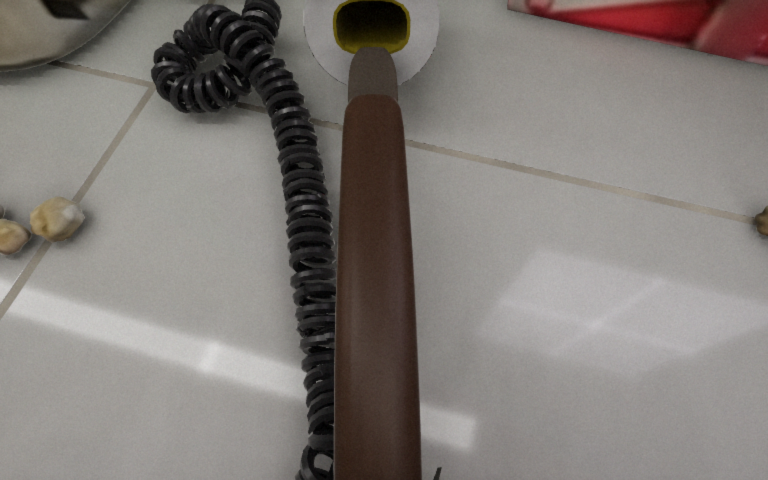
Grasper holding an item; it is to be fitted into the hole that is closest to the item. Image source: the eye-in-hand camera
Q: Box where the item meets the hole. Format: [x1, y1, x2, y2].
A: [250, 0, 520, 270]
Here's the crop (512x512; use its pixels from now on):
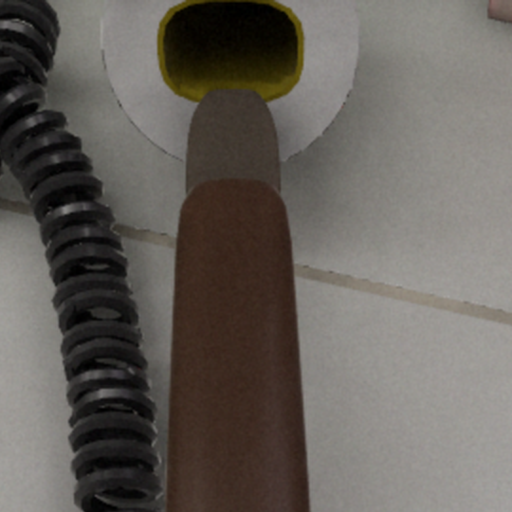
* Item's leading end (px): [232, 91]
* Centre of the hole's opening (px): [230, 52]
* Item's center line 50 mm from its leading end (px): [235, 344]
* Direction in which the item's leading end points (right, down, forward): [-0.02, -0.90, 0.43]
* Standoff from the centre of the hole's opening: 5.7 mm
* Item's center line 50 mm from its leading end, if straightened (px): [225, 258]
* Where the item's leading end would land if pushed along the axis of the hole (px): [232, 77]

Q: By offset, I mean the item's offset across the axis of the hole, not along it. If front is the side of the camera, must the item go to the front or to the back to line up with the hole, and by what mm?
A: To the front, 4.1 mm.

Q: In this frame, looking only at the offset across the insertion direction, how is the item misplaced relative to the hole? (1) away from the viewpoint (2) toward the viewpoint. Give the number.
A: 1

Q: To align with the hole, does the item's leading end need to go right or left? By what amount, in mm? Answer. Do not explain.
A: Left, 0.5 mm

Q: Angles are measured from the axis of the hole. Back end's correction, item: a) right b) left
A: b

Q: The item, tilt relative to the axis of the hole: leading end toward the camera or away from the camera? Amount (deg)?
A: Toward, 18.7°

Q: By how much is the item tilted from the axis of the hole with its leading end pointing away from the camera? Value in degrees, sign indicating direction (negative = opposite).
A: -18.7
